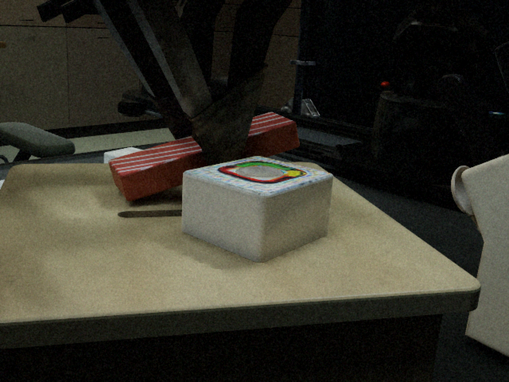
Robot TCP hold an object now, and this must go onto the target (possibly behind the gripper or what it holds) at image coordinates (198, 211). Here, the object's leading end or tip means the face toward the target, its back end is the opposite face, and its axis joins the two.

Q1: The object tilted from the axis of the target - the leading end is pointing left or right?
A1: Right

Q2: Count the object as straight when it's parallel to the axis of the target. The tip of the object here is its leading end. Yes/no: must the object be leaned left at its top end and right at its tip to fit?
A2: no

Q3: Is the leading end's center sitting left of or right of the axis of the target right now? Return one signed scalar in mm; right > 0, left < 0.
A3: 3.0

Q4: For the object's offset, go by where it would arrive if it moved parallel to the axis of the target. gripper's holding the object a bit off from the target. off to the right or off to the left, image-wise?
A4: to the right

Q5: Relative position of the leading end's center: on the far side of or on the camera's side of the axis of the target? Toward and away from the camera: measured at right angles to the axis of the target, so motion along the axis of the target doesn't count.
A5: Far side

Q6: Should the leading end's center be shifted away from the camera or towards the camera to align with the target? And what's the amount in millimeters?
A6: Towards, 25.7 mm

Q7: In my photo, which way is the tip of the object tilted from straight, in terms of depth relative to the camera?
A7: Away from the camera

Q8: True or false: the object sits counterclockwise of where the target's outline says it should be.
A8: True.

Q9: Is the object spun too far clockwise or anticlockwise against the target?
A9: anticlockwise
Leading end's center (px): (208, 165)
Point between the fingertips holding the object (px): (208, 166)
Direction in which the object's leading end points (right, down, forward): [0.18, 0.91, 0.39]
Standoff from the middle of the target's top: 11.3 mm
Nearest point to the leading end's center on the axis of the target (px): (199, 183)
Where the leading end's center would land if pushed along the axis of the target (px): (207, 191)
